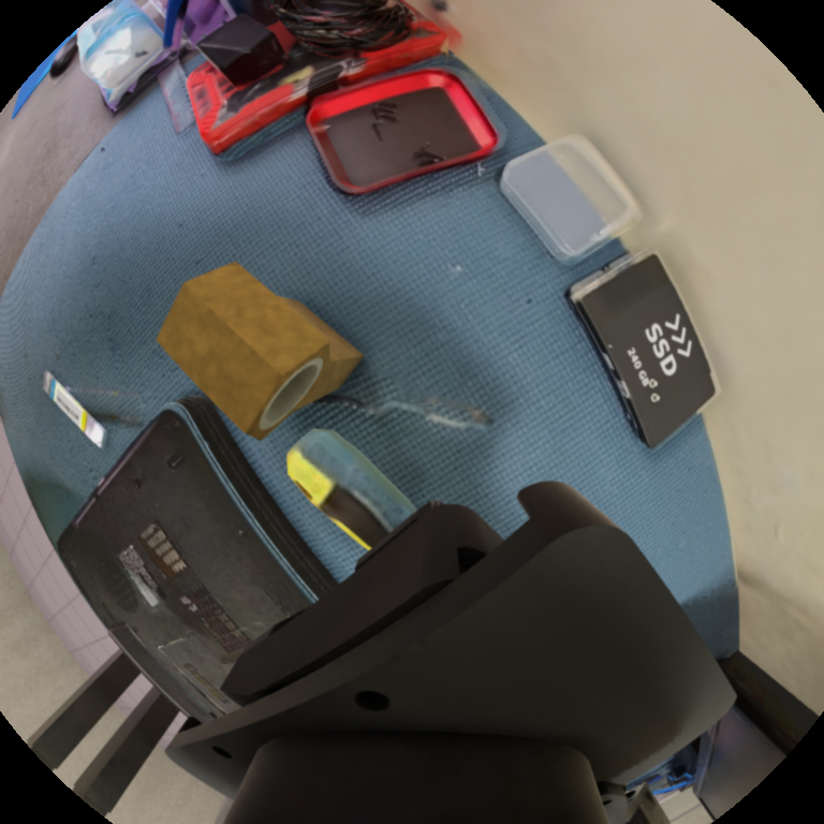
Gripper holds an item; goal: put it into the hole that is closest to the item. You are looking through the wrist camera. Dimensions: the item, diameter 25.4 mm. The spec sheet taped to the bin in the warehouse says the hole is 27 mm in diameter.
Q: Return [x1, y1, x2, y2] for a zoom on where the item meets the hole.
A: [170, 320, 420, 570]
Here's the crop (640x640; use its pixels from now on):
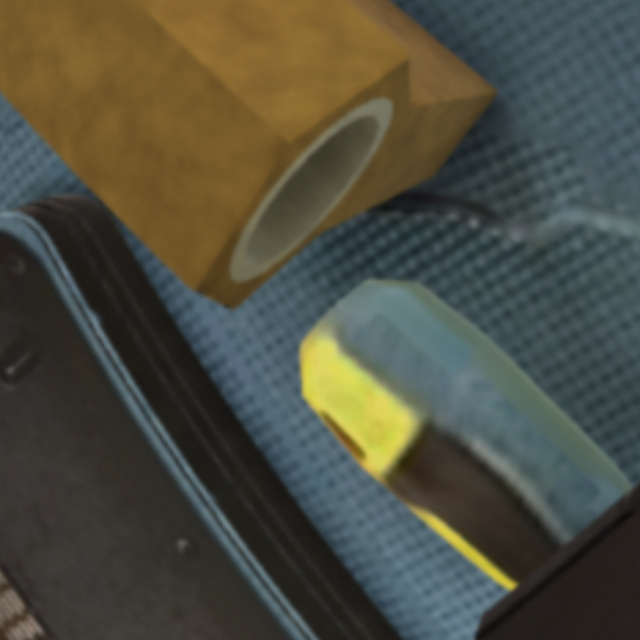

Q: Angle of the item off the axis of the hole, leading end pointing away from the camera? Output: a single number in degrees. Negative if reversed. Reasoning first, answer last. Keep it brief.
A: If it were straight, the item would be seen about 81° from end-on
It's seen about 83° from end-on
Its rear end leans 83 - 81 = 2° further from the camera, so its leading end points nearer to the camera
Answer: -2

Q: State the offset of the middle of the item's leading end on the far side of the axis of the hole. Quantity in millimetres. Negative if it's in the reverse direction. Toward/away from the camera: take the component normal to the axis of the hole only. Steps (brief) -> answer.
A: Leading end at (329, 309), hole at (313, 191)
Gap along the axis ≈ 11.7 mm
Pushed straight in, it lands at (268, 254)
Its miss has a component of 7.1 px further from the camera
Scale that way ≈ 1.74 px/mm
Offset = 7.1 / 1.74 = 4.1 mm
Answer: 4.1

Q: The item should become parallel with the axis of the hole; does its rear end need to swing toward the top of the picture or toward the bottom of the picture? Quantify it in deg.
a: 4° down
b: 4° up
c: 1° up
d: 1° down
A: b

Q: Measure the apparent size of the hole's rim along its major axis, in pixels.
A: 196 px

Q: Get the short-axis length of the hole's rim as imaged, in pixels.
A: 49 px

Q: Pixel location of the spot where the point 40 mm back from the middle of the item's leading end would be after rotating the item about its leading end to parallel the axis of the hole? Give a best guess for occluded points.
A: (553, 496)

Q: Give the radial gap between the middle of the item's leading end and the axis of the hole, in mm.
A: 11.3 mm

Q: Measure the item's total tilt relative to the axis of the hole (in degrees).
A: 4°
